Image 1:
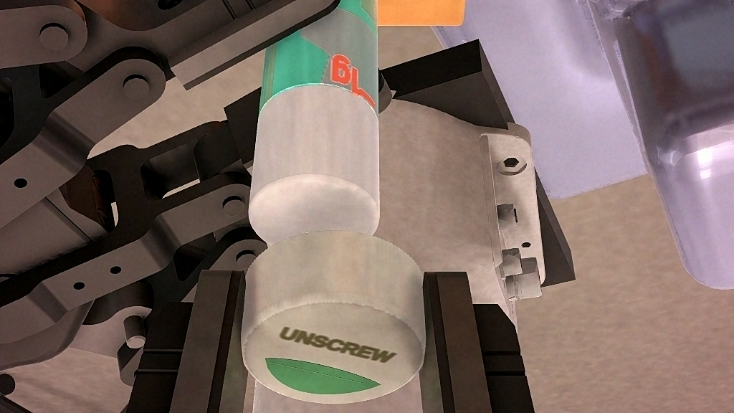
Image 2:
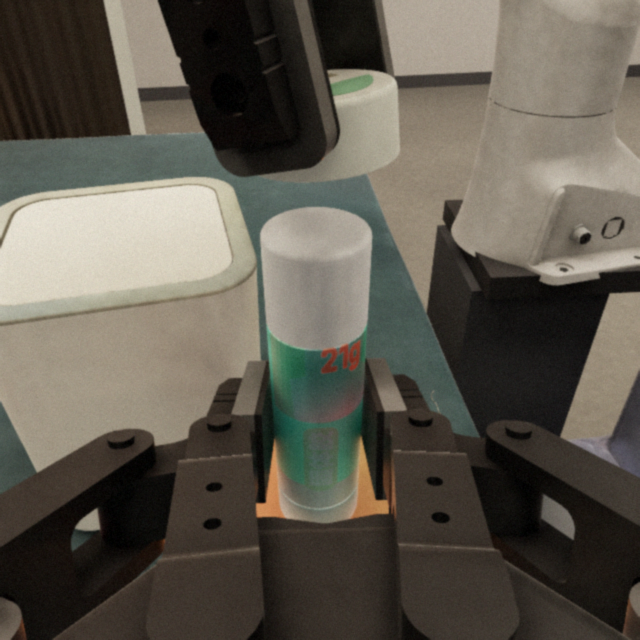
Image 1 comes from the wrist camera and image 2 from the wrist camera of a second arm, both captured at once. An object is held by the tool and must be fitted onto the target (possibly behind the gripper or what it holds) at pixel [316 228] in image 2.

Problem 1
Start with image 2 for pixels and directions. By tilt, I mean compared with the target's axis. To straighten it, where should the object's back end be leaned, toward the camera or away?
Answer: It should be leaned toward the camera.
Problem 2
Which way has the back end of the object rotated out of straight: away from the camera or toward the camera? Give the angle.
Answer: Away from the camera, 3°
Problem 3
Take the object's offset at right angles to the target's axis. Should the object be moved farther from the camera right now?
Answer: No
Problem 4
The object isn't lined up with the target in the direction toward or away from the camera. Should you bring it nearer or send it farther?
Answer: Nearer
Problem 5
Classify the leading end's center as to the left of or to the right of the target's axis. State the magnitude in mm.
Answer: Right, 1.6 mm
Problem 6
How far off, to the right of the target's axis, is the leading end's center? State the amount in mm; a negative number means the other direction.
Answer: 1.6
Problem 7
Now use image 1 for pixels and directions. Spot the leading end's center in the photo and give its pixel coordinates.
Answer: x=334, y=290
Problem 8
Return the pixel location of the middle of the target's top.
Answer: x=313, y=221
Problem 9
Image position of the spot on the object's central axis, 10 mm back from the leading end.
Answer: x=333, y=337
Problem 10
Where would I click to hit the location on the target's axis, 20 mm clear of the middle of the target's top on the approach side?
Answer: x=308, y=314
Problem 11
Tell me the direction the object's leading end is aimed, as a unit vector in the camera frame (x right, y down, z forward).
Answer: [-0.01, -0.72, 0.69]
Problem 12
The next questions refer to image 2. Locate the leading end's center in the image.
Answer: x=322, y=155
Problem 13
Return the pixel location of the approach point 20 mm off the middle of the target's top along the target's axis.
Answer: x=314, y=137
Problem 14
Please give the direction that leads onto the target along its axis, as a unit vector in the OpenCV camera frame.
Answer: [0.01, 0.81, 0.59]
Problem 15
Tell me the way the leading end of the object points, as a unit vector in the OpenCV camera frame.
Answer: [0.09, 0.83, 0.55]
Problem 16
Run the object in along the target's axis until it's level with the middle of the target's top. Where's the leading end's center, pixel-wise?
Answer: x=323, y=220
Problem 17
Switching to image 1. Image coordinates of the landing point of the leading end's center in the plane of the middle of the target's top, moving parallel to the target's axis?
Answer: x=336, y=222
